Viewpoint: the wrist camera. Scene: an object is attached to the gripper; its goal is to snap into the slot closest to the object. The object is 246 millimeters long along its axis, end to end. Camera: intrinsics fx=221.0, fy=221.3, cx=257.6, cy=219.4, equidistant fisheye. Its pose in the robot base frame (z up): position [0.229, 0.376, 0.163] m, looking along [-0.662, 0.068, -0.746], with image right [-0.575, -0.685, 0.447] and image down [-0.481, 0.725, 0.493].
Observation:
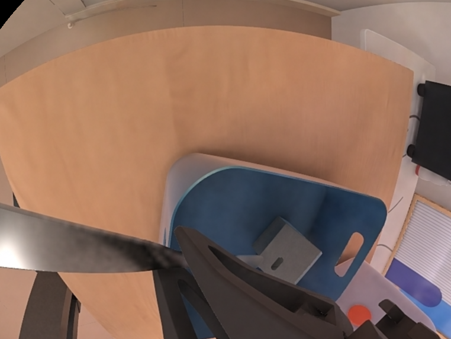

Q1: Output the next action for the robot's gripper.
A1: Shift the object 8.3 mm to the right and 0.7 mm toward the bottom of the picture. Then slide it straight in.

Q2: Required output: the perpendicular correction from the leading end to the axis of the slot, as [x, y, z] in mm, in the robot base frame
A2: [-2.9, -5.4, 5.6]

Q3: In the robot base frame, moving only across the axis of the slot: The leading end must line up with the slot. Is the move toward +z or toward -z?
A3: +z

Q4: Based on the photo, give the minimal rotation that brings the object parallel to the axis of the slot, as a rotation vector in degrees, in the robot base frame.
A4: [1, 0, -1]
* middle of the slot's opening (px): (277, 263)
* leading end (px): (259, 262)
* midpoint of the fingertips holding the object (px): (172, 243)
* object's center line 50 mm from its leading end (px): (236, 262)
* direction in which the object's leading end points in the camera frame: [0.32, 0.19, 0.93]
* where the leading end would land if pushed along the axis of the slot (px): (269, 263)
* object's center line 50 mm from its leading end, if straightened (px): (237, 261)
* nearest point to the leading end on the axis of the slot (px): (268, 263)
